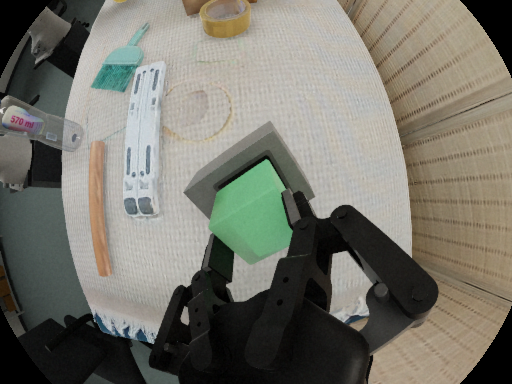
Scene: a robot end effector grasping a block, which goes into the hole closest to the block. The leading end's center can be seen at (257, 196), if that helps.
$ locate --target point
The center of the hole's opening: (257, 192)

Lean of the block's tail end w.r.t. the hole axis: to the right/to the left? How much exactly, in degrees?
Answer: right, 3°
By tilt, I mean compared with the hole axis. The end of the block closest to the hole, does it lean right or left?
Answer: It leans left.
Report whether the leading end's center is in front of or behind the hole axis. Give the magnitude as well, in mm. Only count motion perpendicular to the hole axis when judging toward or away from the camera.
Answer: in front, 0.2 mm
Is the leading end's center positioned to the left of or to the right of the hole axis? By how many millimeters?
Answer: right, 0.2 mm
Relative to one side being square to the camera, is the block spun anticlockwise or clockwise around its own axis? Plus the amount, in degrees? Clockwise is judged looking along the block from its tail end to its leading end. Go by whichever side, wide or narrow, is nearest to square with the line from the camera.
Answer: anticlockwise, 32°
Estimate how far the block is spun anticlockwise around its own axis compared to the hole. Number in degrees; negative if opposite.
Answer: 0
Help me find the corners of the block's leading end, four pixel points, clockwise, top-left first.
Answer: (215, 192), (266, 158), (297, 200), (249, 227)
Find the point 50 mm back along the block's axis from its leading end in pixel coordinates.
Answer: (259, 233)
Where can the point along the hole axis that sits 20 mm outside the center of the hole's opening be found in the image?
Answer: (256, 203)
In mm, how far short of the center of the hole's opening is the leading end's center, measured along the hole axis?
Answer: 8.6 mm
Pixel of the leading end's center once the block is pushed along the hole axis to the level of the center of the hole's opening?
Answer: (257, 191)
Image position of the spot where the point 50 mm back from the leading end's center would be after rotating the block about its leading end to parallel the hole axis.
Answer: (256, 233)
